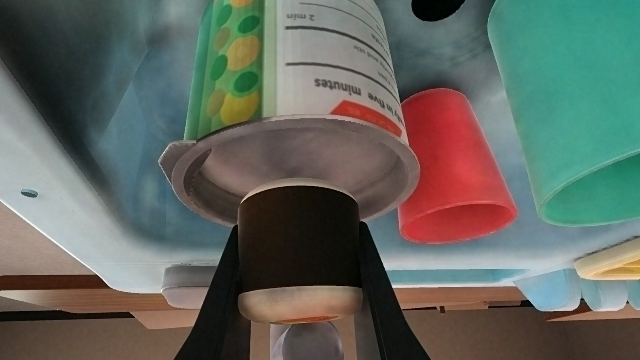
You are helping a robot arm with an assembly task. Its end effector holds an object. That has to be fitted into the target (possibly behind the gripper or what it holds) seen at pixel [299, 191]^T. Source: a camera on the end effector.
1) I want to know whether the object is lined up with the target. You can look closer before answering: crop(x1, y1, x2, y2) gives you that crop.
crop(90, 10, 440, 360)
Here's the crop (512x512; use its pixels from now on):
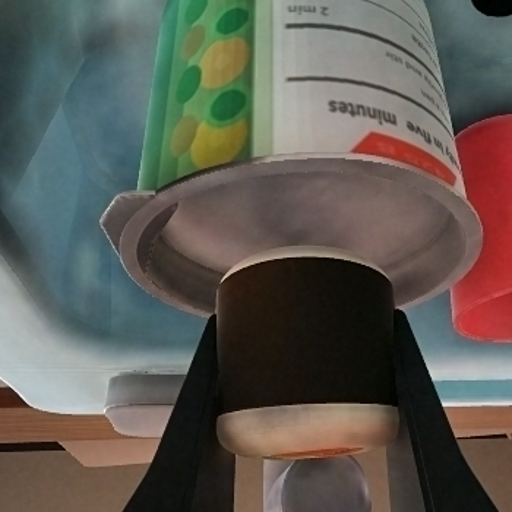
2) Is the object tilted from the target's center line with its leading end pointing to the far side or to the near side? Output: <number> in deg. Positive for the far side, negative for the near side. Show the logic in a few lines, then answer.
If it were straight, the object would be seen about 64° from end-on
It's seen about 68° from end-on
Its back end leans 68 - 64 = 4° to the far side, so its leading end points to the near side
Answer: -4
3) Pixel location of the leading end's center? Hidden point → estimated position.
(305, 274)
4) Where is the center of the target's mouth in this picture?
(305, 266)
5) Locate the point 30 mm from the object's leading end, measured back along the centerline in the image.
(311, 437)
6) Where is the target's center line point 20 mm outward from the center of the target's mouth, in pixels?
(309, 369)
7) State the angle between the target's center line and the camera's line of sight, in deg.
63 deg
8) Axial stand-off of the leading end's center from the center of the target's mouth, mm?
0.9 mm
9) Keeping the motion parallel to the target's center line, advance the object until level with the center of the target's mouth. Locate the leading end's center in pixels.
(305, 270)
